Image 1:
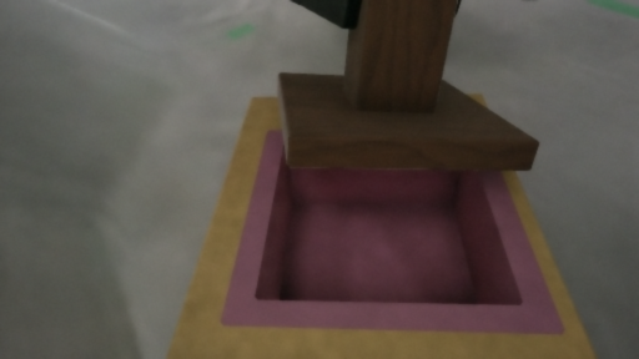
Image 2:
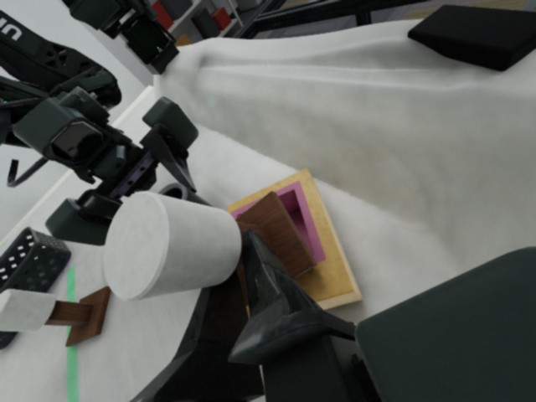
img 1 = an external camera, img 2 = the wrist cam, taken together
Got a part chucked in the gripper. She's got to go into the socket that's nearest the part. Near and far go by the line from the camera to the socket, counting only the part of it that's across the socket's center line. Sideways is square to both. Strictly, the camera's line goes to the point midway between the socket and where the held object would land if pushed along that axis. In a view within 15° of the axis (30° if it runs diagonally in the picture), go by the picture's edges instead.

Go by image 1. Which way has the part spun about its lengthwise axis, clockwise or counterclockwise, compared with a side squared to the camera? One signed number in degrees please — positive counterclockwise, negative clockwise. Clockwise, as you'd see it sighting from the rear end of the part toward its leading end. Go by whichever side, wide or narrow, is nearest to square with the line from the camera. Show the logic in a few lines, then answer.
Across its leading end, its midline runs from [280, 123] to [476, 129]
Square to the camera, that would run from [284, 114] to [486, 140]
So it's rolled about 18° counterclockwise
So: 18

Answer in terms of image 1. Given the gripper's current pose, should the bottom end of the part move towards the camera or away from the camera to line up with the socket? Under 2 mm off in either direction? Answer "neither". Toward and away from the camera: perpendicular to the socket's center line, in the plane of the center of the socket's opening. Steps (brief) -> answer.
Image 1: leading end at [382, 126], socket at [379, 206]
Image 2: leading end at [263, 247], socket at [269, 231]
Let g be the gap along the axis, d the offset away from image 1's camera, and s the offset to the right in image 1
s ≈ -0.6 mm
In image 1 it looks 23.6 mm out along the axis: 0.7 g + 0.72 d = 23.6
In image 2 it looks -3.7 mm out along the axis: 0.59 g - 0.62 d + 0.52 s = -3.7
Solving: g = 14.2 mm, d = 19.0 mm
So: towards

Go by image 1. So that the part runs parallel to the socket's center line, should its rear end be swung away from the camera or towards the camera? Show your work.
If it were straight, the part would be seen about 55° from end-on
It's seen about 71° from end-on
Its rear end leans 71 - 55 = 16° away from the camera, so its leading end points towards the camera
So: towards

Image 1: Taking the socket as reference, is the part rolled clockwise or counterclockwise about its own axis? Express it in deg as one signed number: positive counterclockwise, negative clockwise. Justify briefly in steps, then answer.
Across its leading end, its midline runs from [280, 123] to [476, 129]
Matched to the socket, that would run from [281, 118] to [483, 135]
So it's rolled about 10° counterclockwise
So: 10
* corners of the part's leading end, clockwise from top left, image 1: [277, 94], [440, 100], [532, 172], [286, 169]
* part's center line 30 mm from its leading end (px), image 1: [398, 19]
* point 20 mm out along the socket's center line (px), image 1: [382, 151]
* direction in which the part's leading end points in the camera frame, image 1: [-0.07, 0.89, 0.45]
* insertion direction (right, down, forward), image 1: [0.05, 0.74, 0.67]
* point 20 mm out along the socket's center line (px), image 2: [257, 222]
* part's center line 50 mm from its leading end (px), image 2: [217, 245]
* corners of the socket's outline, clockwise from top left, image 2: [236, 215], [294, 188], [314, 253], [242, 279]
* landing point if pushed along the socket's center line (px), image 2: [272, 252]
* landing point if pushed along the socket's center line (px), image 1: [380, 163]
